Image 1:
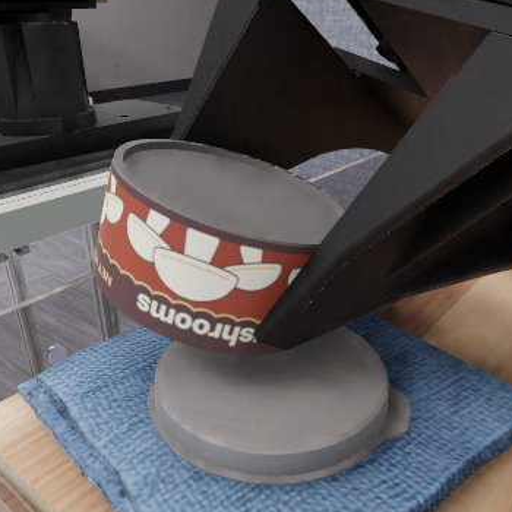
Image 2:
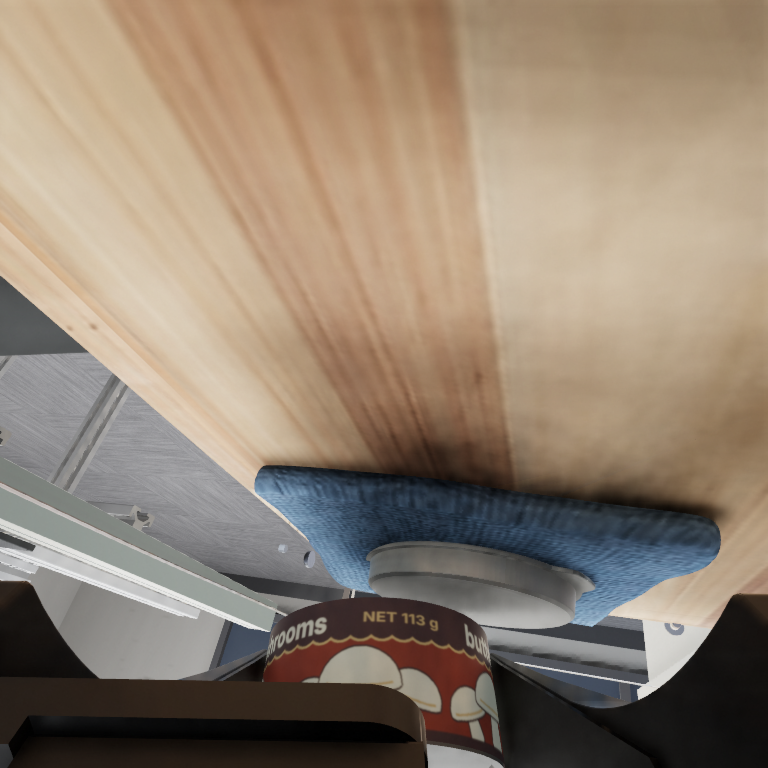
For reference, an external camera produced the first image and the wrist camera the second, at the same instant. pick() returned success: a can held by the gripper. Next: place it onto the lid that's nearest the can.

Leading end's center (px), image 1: (209, 283)
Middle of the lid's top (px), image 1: (270, 365)
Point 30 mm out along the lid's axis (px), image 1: (272, 266)
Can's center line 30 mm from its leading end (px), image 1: (239, 186)
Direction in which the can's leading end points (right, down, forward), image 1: [-0.29, 0.84, 0.45]
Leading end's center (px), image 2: (378, 645)
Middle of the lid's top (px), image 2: (466, 604)
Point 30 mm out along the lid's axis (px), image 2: (457, 721)
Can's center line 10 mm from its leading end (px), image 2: (377, 683)
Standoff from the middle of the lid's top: 15.6 mm
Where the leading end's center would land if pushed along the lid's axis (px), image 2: (387, 591)
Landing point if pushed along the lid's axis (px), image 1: (212, 329)
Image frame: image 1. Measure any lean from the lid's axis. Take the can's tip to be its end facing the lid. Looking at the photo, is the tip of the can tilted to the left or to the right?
To the left.
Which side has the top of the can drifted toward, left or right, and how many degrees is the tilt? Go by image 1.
Right, 17°
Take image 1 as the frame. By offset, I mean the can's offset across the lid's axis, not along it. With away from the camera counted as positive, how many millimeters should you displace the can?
-18.7 mm
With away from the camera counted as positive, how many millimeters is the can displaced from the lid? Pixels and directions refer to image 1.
18.7 mm
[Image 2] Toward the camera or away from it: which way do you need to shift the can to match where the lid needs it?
Toward
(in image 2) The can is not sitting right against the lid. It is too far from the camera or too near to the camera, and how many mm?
Too far from the camera, by 2.7 mm.
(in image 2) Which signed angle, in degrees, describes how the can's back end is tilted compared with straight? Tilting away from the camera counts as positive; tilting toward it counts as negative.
-14°
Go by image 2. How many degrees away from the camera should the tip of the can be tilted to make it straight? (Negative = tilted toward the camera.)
-14°
